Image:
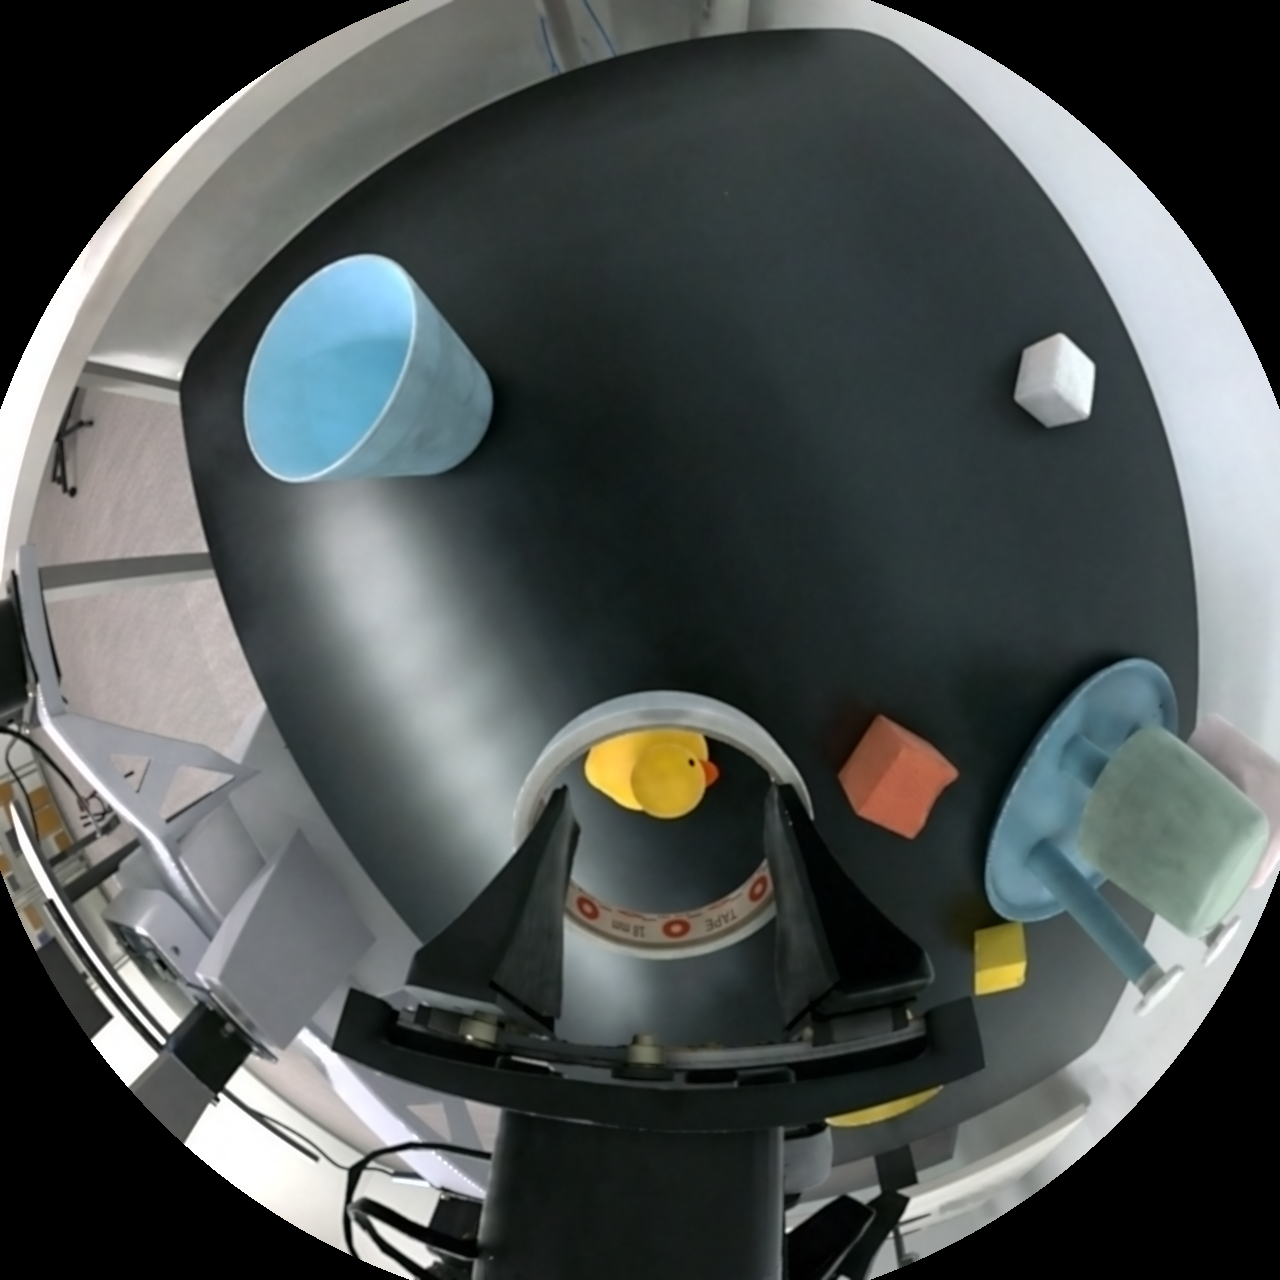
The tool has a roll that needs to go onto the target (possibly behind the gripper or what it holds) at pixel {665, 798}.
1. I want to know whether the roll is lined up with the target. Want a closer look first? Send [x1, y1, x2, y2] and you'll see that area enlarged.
[520, 620, 910, 1010]
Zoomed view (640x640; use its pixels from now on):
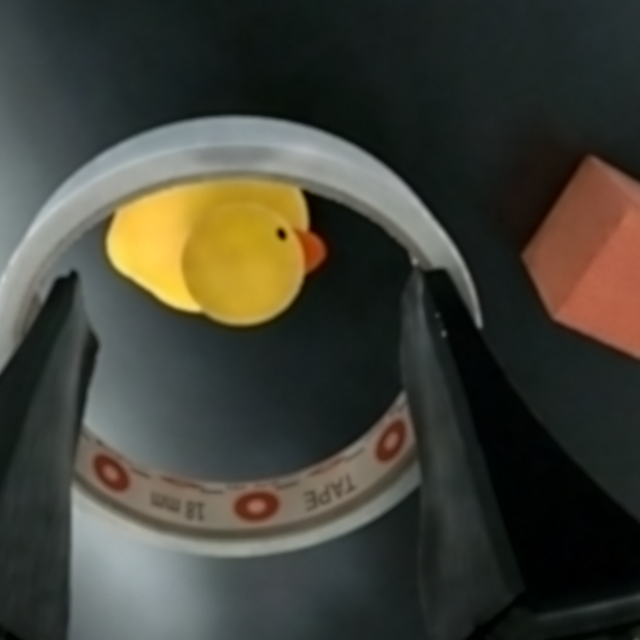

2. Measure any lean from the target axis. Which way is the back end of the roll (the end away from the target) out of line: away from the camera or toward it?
Toward it

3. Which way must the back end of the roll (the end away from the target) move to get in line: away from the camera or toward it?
Away from the camera

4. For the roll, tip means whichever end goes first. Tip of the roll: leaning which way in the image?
Left

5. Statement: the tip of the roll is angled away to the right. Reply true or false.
false

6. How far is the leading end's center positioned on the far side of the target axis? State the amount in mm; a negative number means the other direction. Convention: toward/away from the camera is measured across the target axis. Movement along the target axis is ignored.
-1

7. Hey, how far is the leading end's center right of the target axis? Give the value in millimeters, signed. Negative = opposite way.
0
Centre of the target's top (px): (238, 293)
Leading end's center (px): (234, 335)
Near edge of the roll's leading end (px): (252, 115)
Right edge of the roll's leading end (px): (452, 338)
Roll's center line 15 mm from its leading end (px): (236, 375)
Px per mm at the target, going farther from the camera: 3.9
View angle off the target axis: 31°
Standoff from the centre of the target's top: 17 mm
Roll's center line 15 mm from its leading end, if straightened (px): (229, 381)
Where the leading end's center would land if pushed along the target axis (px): (238, 290)
